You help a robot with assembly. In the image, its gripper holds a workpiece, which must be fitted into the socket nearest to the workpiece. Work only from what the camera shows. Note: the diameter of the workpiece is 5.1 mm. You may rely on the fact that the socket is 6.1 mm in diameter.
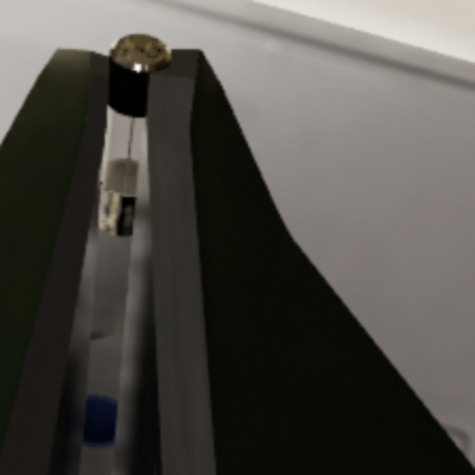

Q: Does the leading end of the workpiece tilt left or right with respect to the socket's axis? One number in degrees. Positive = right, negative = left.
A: 0.0
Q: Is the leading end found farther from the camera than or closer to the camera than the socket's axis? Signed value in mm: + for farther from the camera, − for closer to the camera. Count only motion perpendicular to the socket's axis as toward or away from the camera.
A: 0.0
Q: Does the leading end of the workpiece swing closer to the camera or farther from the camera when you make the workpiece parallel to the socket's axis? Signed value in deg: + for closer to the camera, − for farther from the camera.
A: 4.9
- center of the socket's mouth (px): (96, 420)
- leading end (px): (121, 220)
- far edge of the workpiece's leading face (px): (123, 201)
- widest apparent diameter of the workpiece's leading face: 56 px
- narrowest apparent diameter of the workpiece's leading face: 38 px
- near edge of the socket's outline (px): (93, 443)
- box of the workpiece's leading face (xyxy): [93, 201, 149, 239]
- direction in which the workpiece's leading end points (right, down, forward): [-0.07, 0.78, 0.62]
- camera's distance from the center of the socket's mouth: 14.2 cm
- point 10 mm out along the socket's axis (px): (103, 349)
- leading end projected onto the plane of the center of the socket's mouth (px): (98, 421)
